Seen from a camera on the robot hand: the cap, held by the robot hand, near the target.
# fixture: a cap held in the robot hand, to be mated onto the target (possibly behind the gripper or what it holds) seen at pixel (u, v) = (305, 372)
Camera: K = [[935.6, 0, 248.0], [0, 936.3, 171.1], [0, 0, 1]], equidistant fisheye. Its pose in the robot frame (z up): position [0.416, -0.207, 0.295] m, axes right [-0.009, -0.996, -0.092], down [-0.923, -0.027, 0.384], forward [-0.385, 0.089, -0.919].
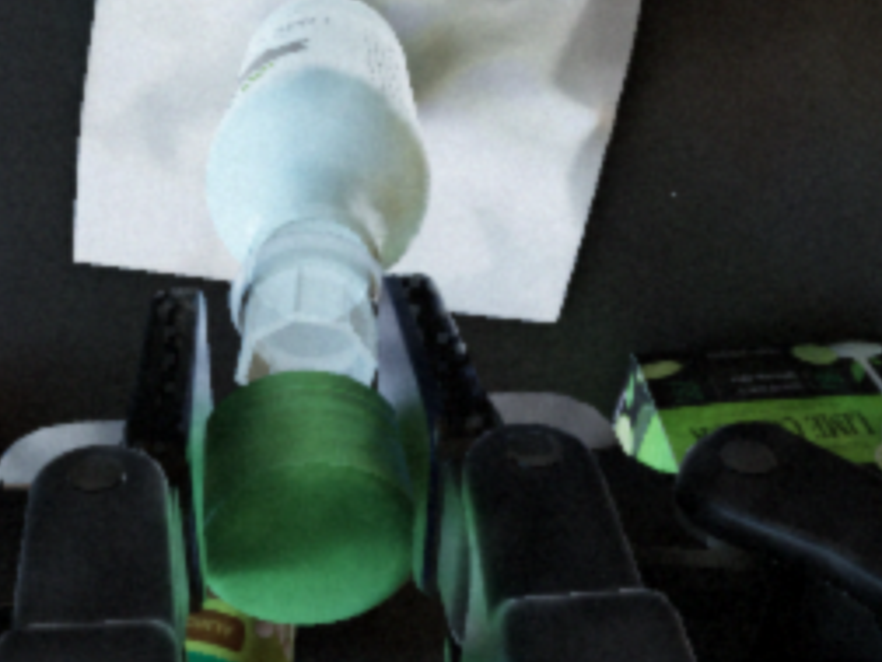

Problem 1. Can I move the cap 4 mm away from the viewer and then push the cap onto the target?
Not yet. Swing the cap's tail end 5 degrees to the left, pivoting on its leading end. Then make that move, and guide it straight on.
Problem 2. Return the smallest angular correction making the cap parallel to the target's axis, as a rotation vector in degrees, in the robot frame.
[-6, -1, 0]
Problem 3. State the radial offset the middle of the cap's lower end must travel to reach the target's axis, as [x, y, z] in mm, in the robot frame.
[-4.0, 0.4, 0.0]
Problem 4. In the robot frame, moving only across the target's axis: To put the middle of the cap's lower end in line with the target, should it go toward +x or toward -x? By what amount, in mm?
-x, 4 mm
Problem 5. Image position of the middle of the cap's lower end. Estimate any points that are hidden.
(302, 456)
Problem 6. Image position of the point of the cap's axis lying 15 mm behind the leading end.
(308, 540)
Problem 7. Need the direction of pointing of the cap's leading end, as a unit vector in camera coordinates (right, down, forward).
[0.00, -0.36, 0.93]
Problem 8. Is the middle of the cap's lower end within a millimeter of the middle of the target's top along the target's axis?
no
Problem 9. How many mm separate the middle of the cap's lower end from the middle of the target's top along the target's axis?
24 mm
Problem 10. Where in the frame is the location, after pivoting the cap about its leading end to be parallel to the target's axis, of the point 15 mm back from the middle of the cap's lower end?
(295, 542)
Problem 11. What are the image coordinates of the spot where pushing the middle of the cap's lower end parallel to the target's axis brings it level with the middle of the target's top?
(309, 349)
